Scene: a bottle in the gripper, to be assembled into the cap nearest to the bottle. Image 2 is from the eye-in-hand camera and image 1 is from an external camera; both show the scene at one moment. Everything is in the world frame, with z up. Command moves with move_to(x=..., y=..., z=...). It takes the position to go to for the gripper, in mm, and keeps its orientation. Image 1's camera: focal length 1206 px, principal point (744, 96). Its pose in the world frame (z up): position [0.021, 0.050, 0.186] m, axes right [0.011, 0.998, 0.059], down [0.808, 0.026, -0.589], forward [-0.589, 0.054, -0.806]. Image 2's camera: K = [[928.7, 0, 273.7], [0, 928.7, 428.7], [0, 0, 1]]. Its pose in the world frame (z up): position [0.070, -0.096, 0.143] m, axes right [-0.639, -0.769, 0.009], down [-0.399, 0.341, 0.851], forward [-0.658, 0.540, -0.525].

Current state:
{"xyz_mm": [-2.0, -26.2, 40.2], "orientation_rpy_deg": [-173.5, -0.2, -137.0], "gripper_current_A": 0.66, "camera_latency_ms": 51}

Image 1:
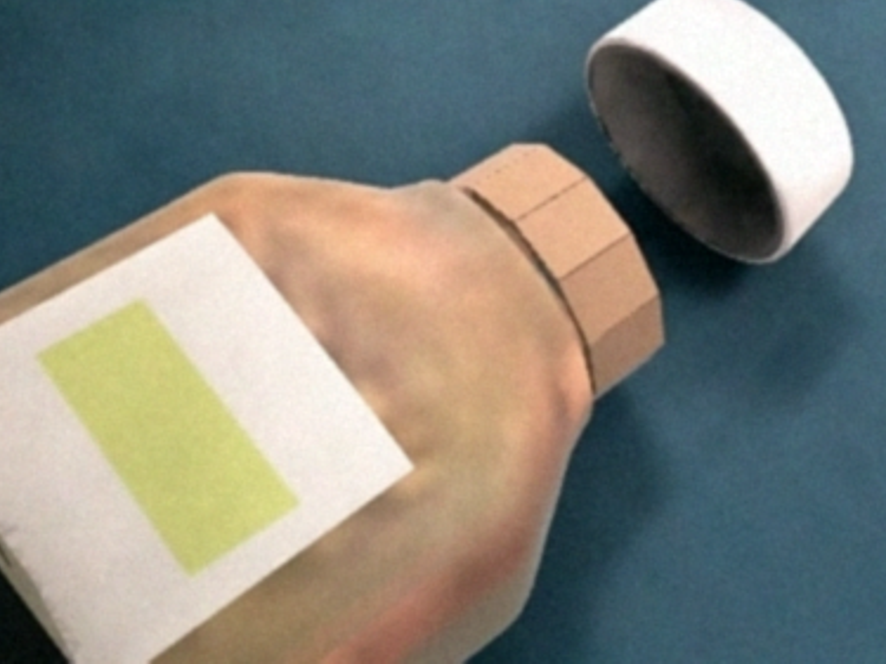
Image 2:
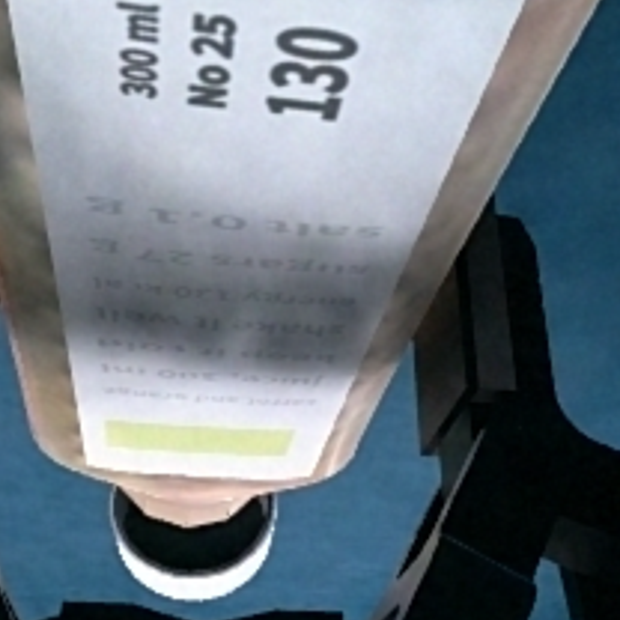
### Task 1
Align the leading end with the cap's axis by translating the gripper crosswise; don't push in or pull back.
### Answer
move_to(x=-2.1, y=-26.3, z=42.0)
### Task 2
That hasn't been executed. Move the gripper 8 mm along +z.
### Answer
move_to(x=-2.0, y=-26.2, z=48.2)
